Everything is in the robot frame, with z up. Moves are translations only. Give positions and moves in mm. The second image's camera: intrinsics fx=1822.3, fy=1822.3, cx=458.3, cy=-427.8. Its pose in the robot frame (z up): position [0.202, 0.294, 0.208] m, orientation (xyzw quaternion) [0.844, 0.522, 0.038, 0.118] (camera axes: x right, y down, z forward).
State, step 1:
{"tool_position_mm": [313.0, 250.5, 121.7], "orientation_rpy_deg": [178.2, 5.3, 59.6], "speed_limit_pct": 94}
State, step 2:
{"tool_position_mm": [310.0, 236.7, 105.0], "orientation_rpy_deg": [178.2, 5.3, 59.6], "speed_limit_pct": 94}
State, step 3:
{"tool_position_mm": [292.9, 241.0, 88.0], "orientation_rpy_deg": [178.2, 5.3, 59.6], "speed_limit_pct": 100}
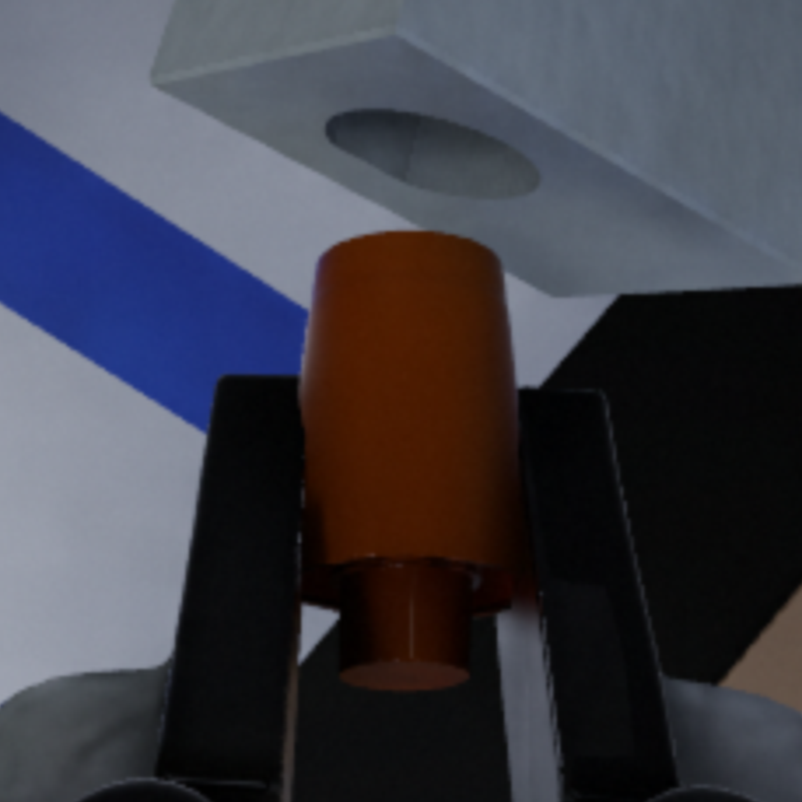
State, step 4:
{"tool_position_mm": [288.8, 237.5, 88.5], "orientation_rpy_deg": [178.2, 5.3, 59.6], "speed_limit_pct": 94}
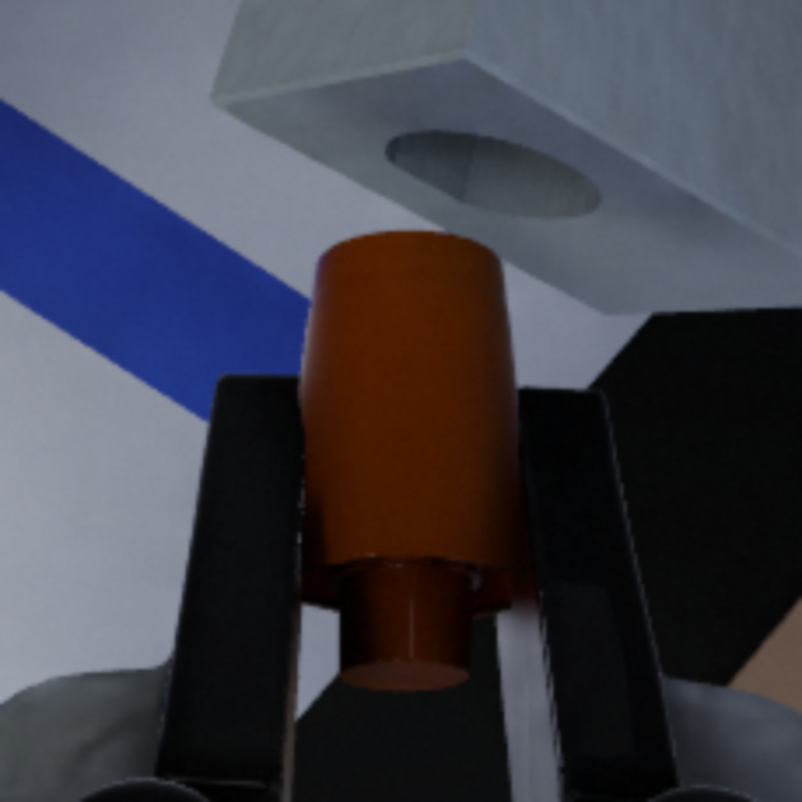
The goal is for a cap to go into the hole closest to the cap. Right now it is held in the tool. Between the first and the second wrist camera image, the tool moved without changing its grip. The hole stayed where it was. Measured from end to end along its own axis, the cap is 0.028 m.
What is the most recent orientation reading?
[178.2, 5.3, 59.6]

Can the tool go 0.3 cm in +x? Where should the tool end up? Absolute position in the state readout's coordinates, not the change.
[291.8, 237.5, 88.5]
